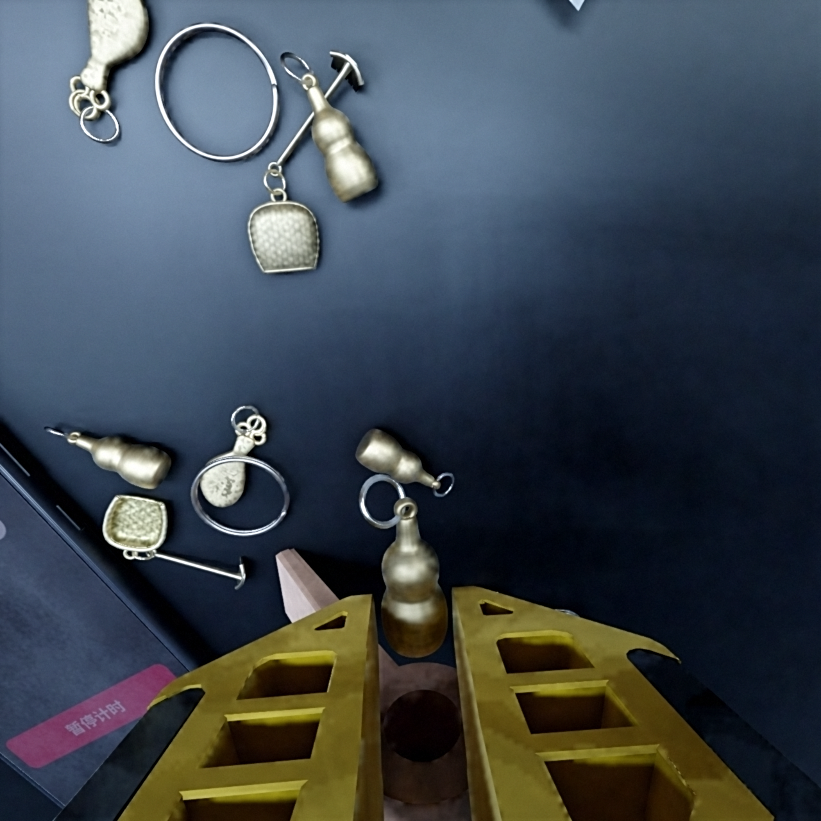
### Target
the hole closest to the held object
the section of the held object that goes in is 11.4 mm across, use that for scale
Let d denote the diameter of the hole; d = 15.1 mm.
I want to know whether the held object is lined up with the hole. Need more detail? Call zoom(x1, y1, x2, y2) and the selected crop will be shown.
zoom(160, 331, 650, 821)
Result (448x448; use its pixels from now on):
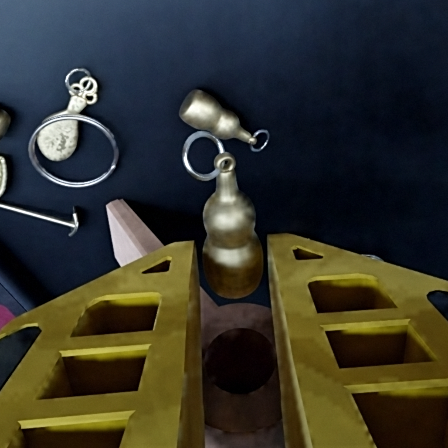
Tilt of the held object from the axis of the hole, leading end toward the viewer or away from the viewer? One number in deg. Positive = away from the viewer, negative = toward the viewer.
-1
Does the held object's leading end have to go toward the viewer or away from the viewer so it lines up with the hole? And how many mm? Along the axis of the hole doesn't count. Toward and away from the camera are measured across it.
2.6 mm away
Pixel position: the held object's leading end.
x=234, y=280
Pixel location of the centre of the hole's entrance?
x=240, y=358
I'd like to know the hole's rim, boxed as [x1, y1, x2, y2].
[204, 327, 275, 393]
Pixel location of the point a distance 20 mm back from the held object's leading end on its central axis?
x=227, y=189
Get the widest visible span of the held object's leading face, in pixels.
55
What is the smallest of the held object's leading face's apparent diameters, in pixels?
41
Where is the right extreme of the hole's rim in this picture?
x=275, y=355
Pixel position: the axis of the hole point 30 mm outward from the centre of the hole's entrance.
x=231, y=241
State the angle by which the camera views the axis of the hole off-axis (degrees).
39
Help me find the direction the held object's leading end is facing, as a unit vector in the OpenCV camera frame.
[0.07, 0.95, 0.30]
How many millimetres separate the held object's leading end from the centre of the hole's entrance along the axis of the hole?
23.1 mm
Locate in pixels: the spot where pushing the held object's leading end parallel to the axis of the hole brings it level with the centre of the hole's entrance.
x=241, y=369
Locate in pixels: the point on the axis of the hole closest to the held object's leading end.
x=233, y=270
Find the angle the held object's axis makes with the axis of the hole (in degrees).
1
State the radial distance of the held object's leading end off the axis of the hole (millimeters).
2.6
